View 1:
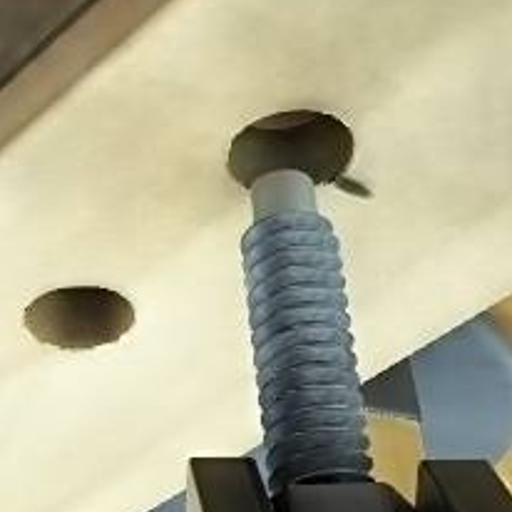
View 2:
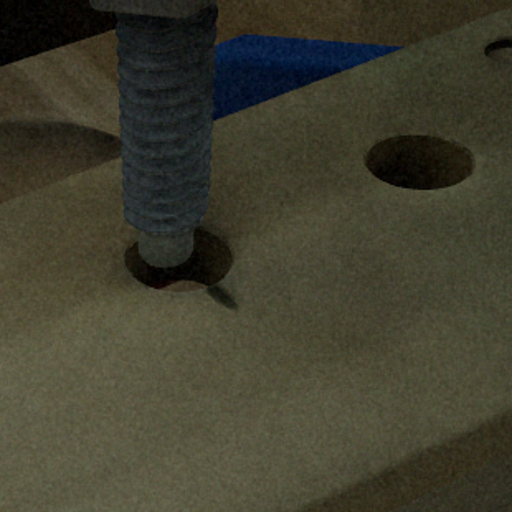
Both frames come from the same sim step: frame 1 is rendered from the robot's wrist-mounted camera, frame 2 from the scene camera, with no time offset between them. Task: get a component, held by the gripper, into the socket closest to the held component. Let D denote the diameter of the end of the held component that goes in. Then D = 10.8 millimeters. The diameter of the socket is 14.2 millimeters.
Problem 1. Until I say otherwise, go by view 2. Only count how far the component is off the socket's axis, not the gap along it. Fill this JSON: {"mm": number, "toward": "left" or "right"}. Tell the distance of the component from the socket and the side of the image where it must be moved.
{"mm": 2, "toward": "right"}
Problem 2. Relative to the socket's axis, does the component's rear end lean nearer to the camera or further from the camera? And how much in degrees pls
Nearer, 5°
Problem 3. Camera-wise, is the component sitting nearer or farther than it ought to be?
nearer
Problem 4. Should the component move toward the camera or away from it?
away
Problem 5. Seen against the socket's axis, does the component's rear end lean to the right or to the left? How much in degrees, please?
Left, 1°
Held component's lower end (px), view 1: (281, 184)
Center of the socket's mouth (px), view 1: (291, 154)
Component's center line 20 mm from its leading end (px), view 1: (301, 337)
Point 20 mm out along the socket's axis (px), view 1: (313, 294)
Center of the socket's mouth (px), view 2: (179, 257)
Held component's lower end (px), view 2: (165, 250)
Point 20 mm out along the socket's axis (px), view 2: (184, 132)
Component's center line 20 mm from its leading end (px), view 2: (165, 132)
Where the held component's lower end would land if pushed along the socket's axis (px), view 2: (165, 265)
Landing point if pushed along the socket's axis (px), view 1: (278, 167)
